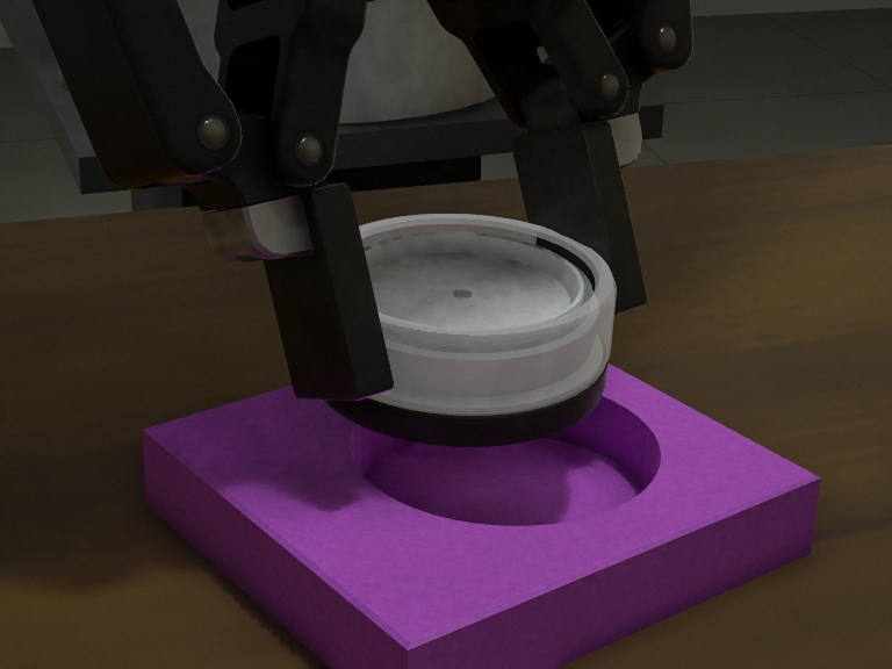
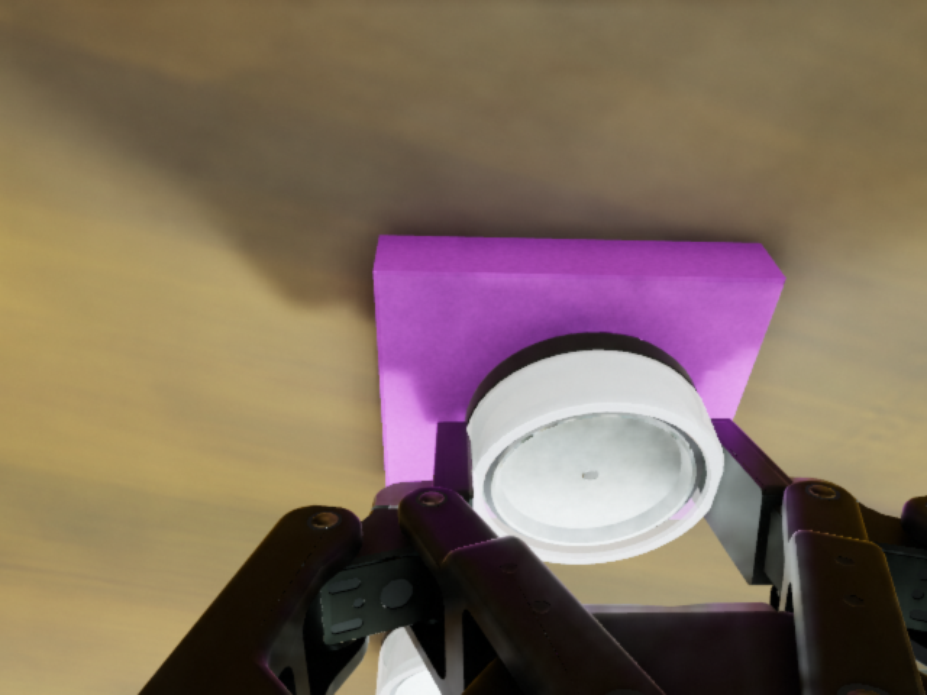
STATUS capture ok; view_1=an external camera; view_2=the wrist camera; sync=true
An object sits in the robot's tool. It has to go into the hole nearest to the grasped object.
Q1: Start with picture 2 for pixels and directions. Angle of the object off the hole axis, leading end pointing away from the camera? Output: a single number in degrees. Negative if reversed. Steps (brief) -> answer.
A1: Leading end at (579, 420)
20 mm back along its center line: (591, 482)
If it were straight, that would be at (591, 480)
The difference has a component of 1.6 px further from the camera
At about 2.85 px/mm, that's 1.6 / 2.85 = 0.6 mm
Its tail end leans asin(0.6 / 20) = 2° that way, so its leading end points nearer to the camera
=> -2
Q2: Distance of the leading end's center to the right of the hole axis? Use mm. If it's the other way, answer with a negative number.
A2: -0.6
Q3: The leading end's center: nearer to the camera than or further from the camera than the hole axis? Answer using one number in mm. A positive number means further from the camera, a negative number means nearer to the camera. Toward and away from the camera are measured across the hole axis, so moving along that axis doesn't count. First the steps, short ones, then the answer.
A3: Picture 2: leading end at (579, 420), hole at (581, 419)
Picture 1: leading end at (457, 376), hole at (505, 444)
Let g be the gap along the axis, d the offset away from picture 2's camera, and s the offset to the right in picture 2
s ≈ -0.6 mm
In picture 2 it looks 0.0 mm out along the axis: 0.71 g + 0.71 d = 0.0
In picture 1 it looks 13.0 mm out along the axis: 0.88 g - 0.27 d + 0.4 s = 13.0
Solving: g = 11.5 mm, d = -11.5 mm
=> -11.5
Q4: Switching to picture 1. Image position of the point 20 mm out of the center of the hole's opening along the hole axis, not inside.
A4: (509, 352)
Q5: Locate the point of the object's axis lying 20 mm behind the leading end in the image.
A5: (462, 283)
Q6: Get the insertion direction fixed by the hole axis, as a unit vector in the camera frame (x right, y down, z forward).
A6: [-0.02, 0.91, 0.42]
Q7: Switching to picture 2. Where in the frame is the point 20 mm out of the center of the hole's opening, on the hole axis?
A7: (592, 474)
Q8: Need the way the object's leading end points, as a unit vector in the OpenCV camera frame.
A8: [-0.02, -0.64, 0.77]
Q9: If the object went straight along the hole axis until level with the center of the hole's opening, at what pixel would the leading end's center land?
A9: (572, 389)
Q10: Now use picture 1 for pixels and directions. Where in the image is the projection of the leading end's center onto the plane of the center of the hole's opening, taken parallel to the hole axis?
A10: (456, 428)
